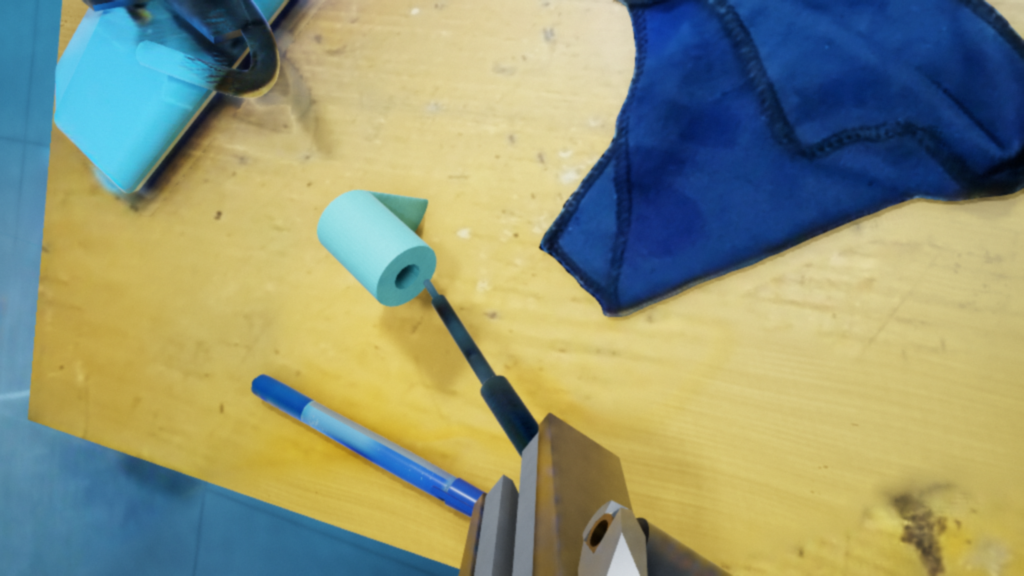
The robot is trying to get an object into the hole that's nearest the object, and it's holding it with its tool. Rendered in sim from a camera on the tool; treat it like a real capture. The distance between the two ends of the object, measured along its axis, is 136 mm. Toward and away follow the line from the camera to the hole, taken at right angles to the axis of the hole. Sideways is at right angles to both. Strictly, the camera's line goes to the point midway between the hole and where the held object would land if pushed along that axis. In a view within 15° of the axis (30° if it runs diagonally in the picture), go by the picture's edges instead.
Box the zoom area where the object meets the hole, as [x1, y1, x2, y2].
[350, 250, 500, 400]
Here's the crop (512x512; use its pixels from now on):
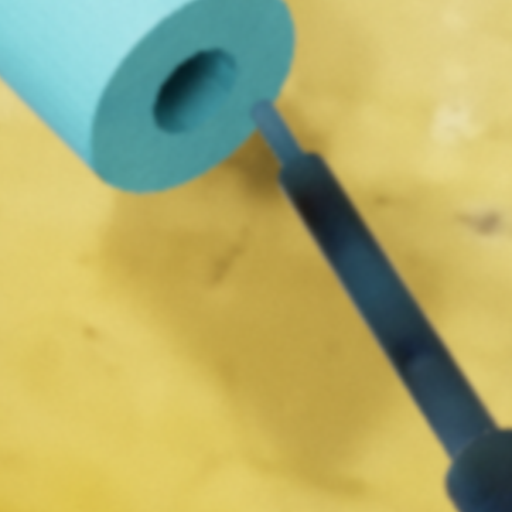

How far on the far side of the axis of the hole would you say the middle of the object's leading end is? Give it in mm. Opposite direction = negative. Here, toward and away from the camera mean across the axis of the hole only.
2.4

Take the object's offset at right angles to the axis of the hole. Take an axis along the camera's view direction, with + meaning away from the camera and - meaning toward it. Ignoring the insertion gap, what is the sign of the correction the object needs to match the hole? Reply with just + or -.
-

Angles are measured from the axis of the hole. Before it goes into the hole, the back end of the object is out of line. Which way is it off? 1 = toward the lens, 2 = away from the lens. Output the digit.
1

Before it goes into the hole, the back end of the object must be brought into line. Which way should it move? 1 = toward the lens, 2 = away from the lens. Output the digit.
2

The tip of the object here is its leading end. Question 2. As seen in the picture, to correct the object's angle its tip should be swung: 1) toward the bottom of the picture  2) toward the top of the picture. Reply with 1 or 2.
1
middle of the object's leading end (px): (261, 109)
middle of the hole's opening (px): (195, 91)
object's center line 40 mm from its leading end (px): (457, 405)
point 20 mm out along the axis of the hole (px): (331, 221)

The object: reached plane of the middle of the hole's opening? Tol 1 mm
no
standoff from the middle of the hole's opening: 4.9 mm
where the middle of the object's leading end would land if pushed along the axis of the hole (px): (229, 78)
